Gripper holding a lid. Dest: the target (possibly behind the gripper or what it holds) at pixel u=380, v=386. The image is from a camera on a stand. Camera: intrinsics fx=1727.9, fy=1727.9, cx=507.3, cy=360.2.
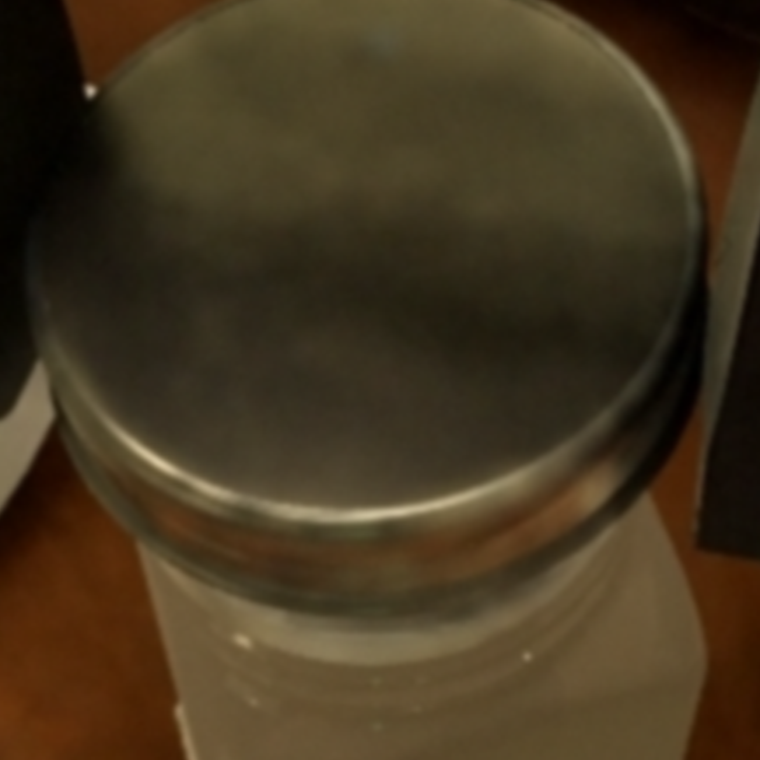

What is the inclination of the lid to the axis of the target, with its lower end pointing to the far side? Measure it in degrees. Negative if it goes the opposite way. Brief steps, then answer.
Lower end at (379, 312)
10 mm back along its center line: (366, 228)
If it were straight, that would be at (370, 223)
The difference has a component of 4.7 px to the near side
At about 12.77 px/mm, that's 4.7 / 12.77 = 0.4 mm
Its rear end leans asin(0.4 / 10) = 2° that way, so its lower end points to the far side
So: 2

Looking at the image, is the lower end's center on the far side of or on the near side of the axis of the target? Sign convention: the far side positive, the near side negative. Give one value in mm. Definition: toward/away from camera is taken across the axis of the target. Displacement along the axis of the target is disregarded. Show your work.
Lower end at (379, 312), target at (380, 386)
Gap along the axis ≈ 10.3 mm
Pushed straight on, it lands at (388, 391)
Its miss has a component of 5.7 px to the near side
Scale that way ≈ 11.7 px/mm
Offset = 5.7 / 11.7 = 0.5 mm
So: -0.5

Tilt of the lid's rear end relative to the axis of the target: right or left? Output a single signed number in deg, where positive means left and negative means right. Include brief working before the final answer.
Lower end at (379, 312)
10 mm back along its center line: (366, 228)
If it were straight, that would be at (370, 223)
The difference has a component of 4.2 px left
At about 15.99 px/mm, that's 4.2 / 15.99 = 0.3 mm
Its rear end leans asin(0.3 / 10) = 2° that way, so its lower end points right
So: 2

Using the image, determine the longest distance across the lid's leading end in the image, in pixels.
663 px

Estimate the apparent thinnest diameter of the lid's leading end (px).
561 px

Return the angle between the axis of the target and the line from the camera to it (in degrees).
32°

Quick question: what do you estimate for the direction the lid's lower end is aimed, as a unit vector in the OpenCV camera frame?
[0.02, 0.50, 0.86]

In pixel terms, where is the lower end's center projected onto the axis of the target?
(371, 307)
